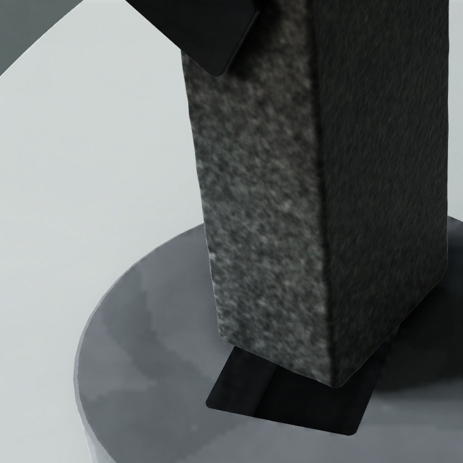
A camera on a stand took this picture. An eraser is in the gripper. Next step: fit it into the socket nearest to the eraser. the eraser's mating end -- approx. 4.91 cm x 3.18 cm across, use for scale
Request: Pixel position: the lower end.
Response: (335, 311)

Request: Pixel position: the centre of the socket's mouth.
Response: (313, 342)

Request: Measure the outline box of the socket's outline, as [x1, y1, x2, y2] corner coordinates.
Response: [202, 261, 417, 437]

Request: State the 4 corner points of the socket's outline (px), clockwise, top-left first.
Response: (278, 261), (417, 281), (354, 437), (202, 407)

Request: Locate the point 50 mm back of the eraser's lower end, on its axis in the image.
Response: (324, 128)

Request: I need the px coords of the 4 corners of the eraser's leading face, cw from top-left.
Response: (222, 345), (332, 238), (446, 278), (338, 394)

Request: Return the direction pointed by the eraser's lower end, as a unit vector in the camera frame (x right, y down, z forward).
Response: [0.14, 0.75, 0.64]

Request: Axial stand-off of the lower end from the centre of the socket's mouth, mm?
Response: 2.2 mm

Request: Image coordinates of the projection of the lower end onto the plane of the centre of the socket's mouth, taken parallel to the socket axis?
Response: (336, 318)

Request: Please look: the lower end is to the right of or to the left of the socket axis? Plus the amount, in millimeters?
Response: right, 5.5 mm

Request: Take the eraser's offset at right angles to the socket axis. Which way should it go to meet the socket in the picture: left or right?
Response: Left

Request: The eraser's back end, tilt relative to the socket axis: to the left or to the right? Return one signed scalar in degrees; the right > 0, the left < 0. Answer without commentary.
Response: +0.6

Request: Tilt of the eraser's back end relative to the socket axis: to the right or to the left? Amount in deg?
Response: right, 0.6°

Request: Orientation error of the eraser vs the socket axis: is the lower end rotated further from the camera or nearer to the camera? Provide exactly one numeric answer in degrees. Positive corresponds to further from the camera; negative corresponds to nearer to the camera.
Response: -0.8

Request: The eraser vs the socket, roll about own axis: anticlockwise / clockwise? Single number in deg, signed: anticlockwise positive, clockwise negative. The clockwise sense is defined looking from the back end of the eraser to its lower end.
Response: -16.0

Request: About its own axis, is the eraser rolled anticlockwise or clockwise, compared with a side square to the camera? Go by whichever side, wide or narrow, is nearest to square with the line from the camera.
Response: clockwise

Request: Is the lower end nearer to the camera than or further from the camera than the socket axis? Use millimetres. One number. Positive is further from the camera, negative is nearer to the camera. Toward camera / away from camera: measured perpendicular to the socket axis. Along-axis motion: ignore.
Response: +7.5

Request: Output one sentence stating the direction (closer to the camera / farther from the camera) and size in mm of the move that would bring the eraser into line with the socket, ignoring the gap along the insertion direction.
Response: Move it 7.5 mm closer to the camera.

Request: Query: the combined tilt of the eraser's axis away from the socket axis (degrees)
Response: 1.0°
